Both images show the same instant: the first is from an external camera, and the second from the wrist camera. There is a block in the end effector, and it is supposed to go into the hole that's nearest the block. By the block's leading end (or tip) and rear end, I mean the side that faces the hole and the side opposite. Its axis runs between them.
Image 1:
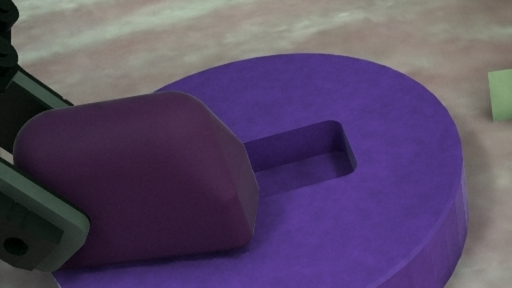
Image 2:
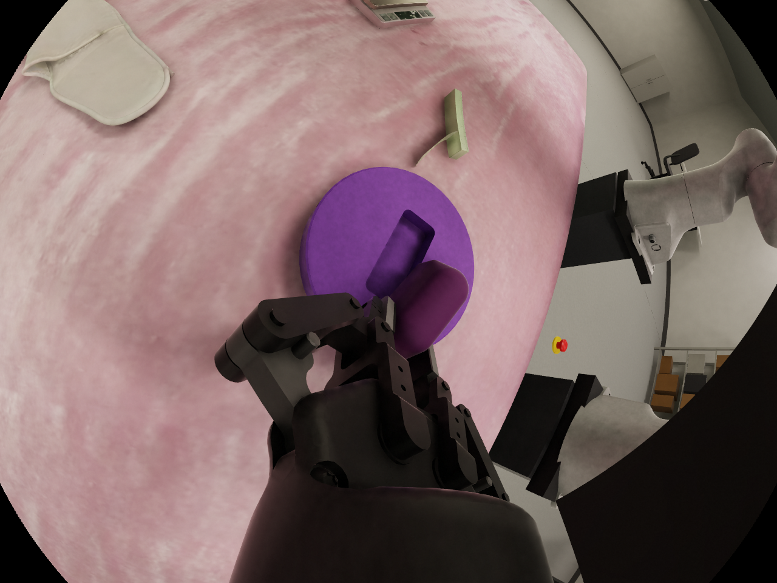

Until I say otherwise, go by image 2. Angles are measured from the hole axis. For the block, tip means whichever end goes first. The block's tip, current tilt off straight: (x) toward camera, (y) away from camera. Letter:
y
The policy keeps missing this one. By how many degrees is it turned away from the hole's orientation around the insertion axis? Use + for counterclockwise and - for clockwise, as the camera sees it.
-14°
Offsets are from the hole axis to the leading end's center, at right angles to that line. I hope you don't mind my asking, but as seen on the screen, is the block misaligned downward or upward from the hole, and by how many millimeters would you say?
Downward, 34 mm
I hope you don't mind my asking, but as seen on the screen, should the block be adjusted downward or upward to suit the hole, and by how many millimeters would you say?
Upward, 34 mm
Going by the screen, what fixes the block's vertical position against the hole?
Bring it higher
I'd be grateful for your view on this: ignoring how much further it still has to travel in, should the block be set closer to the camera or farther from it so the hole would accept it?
farther
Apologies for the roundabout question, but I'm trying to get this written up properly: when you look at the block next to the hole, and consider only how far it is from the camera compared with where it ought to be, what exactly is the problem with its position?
It's too close to the camera
